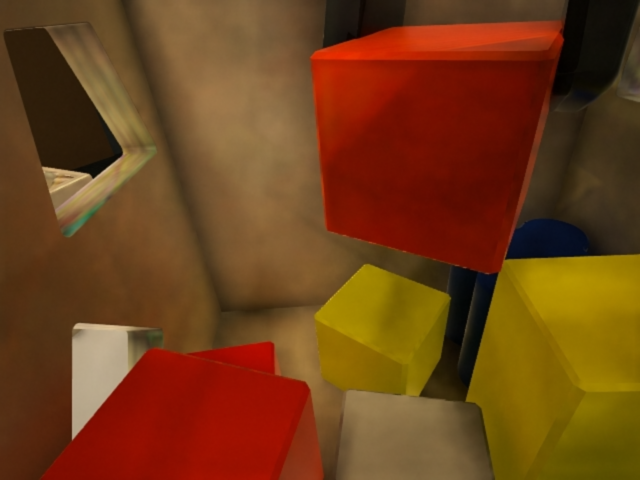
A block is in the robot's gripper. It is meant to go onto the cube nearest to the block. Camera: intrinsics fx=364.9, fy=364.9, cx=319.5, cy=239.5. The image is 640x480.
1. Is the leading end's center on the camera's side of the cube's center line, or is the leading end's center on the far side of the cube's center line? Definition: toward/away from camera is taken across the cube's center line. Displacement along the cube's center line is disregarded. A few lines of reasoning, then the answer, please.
Leading end at [429, 211], cube at [382, 304]
Gap along the axis ≈ 39.6 mm
Pushed straight on, it lands at [414, 352]
Its miss has a component of 43.7 px towards the camera
Scale that way ≈ 2.88 px/mm
Offset = 43.7 / 2.88 = 15.2 mm
Answer: Camera's side
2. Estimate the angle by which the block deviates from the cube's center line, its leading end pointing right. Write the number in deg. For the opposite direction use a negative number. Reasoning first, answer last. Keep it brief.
Leading end at [429, 211]
20 mm back along its center line: [440, 97]
If it were straight, that would be at [441, 97]
The difference has a component of 0.9 px left
At about 6.9 px/mm, that's 0.9 / 6.9 = 0.1 mm
Its top leans asin(0.1 / 20) = 0° that way
Answer: 0
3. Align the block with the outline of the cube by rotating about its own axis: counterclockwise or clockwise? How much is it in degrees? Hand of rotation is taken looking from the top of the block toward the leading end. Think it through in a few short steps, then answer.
Across its leading end, its midline runs from [359, 197] to [515, 229]
Matched to the cube, that would run from [362, 194] to [513, 233]
So it's rolled about 6° counterclockwise
Answer: 6° clockwise
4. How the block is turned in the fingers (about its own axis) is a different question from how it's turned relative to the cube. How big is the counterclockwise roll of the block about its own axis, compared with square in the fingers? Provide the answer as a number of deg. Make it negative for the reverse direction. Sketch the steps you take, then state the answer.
Across its leading end, its midline runs from [359, 197] to [515, 229]
Square in the fingers, that would run from [357, 199] to [515, 226]
So it's rolled about 4° clockwise
Answer: -4
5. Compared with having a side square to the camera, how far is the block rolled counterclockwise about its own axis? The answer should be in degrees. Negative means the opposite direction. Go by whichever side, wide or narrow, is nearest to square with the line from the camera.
-15
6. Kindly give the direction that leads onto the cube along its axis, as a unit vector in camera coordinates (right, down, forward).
[0.08, 0.82, 0.56]
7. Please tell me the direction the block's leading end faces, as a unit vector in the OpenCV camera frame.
[0.08, 0.82, 0.56]
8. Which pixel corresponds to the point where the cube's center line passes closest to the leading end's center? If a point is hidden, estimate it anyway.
[386, 175]
